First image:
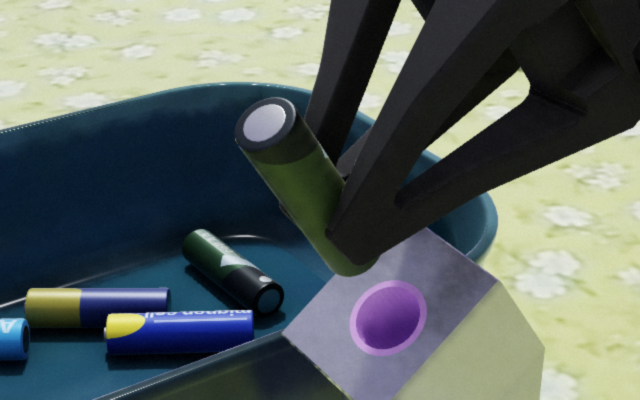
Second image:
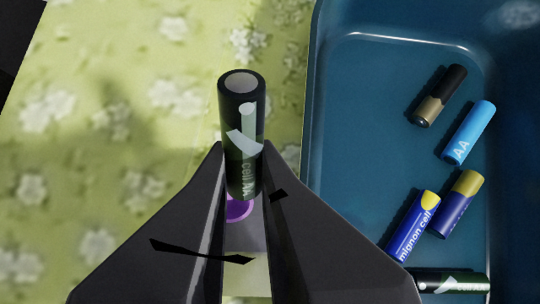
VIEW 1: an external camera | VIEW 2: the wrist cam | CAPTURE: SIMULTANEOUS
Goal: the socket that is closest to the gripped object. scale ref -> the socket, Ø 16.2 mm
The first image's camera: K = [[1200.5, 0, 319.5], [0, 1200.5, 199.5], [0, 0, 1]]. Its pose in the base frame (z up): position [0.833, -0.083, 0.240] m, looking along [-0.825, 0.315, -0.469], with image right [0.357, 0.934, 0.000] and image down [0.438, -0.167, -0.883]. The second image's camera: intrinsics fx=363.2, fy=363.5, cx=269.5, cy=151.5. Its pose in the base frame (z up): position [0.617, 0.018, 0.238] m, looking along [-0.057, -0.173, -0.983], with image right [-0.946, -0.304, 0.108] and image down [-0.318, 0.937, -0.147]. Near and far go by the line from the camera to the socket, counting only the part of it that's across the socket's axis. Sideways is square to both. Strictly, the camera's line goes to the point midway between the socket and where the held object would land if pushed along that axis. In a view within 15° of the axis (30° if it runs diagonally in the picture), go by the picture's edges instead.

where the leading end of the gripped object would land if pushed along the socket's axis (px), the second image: (246, 213)
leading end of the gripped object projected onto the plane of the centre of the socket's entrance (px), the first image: (383, 286)
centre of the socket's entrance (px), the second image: (230, 203)

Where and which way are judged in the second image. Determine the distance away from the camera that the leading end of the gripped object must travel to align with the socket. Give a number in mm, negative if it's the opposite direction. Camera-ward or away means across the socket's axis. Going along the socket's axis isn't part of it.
6.1

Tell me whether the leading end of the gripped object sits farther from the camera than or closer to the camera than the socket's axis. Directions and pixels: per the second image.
closer
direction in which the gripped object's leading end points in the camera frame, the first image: [0.39, 0.56, 0.73]

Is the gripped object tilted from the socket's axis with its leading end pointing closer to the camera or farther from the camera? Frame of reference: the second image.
farther

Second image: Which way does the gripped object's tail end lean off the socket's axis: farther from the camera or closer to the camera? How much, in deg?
closer, 3.9 degrees
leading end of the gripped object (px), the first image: (357, 255)
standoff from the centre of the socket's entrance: 16.0 mm
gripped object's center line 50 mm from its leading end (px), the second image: (241, 83)

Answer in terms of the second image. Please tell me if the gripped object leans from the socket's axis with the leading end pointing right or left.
left

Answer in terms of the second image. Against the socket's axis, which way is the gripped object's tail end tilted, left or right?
right
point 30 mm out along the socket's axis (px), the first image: (336, 259)
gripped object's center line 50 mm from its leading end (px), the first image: (265, 124)
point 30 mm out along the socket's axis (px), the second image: (224, 153)
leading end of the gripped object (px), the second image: (244, 188)
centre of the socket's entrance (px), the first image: (387, 317)

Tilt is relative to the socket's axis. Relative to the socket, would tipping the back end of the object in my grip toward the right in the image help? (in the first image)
No

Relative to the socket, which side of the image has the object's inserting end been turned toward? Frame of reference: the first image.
Left
